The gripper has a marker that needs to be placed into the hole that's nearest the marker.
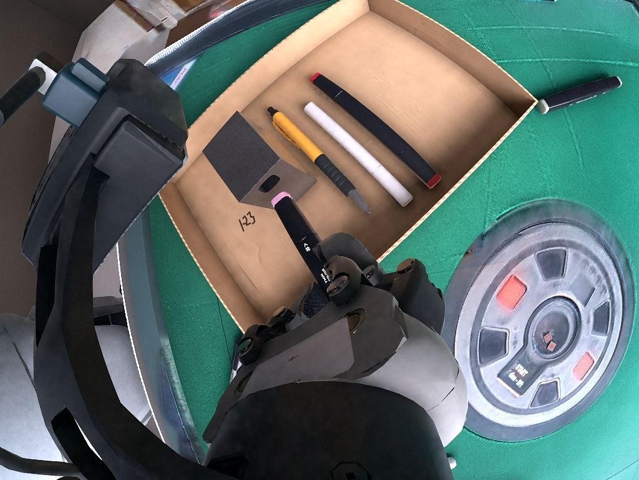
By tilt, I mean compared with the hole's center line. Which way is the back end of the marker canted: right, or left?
It's canted left.
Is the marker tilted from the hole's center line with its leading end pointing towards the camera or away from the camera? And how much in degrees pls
4.1 degrees away
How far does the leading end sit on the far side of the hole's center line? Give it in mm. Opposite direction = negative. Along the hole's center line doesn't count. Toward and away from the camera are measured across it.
3
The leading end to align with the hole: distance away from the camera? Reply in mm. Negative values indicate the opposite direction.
-3
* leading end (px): (279, 197)
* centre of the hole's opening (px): (269, 184)
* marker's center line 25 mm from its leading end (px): (297, 226)
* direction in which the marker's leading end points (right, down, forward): [-0.52, -0.81, 0.27]
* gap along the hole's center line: 11 mm
